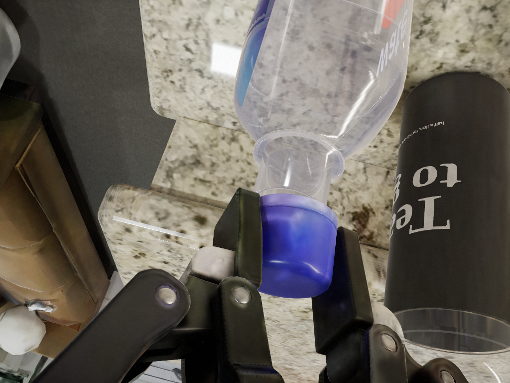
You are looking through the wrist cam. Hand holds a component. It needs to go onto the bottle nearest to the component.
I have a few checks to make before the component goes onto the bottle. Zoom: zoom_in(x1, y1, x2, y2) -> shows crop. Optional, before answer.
zoom_in(250, 150, 410, 310)
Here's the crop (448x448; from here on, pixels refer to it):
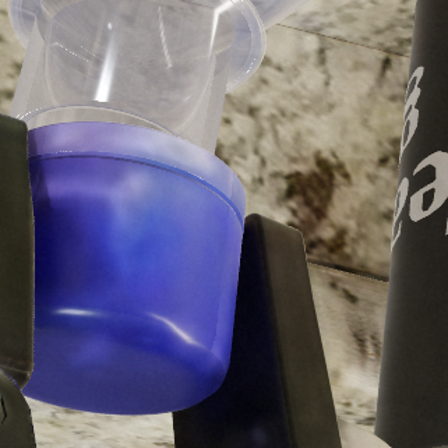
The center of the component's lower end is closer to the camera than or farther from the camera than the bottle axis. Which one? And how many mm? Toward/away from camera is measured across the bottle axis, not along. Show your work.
Leading end at [115, 188], bottle at [106, 158]
Gap along the axis ≈ 3.9 mm
Pushed straight on, it lands at [121, 160]
Its miss has a component of 1.7 px closer to the camera
Scale that way ≈ 4.13 px/mm
Offset = 1.7 / 4.13 = 0.4 mm
Answer: 0.4 mm closer
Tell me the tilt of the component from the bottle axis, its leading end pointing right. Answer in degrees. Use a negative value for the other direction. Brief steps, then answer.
Leading end at [115, 188]
20 mm back along its center line: [93, 345]
If it were straight, that would be at [82, 343]
The difference has a component of 12.1 px right
At about 9.04 px/mm, that's 12.1 / 9.04 = 1.3 mm
Its back end leans asin(1.3 / 20) = 4° that way, so its leading end points left
Answer: -4
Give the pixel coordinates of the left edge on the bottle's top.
[3, 135]
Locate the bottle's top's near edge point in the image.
[117, 103]
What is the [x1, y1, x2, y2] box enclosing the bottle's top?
[3, 99, 210, 210]
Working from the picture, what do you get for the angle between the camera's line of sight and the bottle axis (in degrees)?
60
